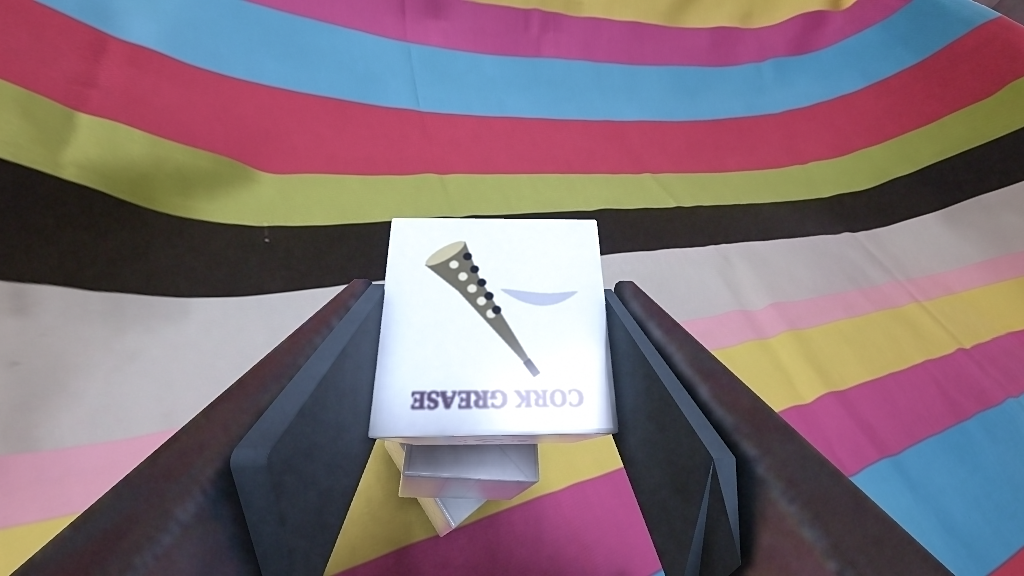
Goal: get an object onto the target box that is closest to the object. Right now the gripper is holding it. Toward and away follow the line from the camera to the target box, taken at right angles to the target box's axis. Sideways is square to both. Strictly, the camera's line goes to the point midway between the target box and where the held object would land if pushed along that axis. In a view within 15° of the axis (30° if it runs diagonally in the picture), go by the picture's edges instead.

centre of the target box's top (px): (476, 402)
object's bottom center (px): (494, 364)
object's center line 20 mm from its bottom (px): (494, 343)
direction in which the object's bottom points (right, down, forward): [-0.04, 0.40, 0.92]
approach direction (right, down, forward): [-0.26, 0.57, 0.78]
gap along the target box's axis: 27.7 mm
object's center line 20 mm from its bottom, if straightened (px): (515, 325)
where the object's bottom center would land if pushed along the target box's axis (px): (474, 401)
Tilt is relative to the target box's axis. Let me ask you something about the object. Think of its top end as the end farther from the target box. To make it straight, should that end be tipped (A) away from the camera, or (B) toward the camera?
A
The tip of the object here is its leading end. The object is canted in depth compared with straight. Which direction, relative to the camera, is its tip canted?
Away from the camera
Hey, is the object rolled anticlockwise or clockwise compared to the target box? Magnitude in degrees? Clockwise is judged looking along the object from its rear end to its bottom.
anticlockwise, 2.2 degrees
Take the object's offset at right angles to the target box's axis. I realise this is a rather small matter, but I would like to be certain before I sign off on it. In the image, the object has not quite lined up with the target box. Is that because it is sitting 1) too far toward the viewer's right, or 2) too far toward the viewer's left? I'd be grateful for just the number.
2
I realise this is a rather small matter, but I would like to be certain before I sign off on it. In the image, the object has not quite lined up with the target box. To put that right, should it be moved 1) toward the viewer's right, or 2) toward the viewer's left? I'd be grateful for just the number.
1
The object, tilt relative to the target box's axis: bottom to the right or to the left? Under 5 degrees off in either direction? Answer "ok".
right
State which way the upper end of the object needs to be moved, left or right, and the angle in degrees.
Right, 6.0 degrees
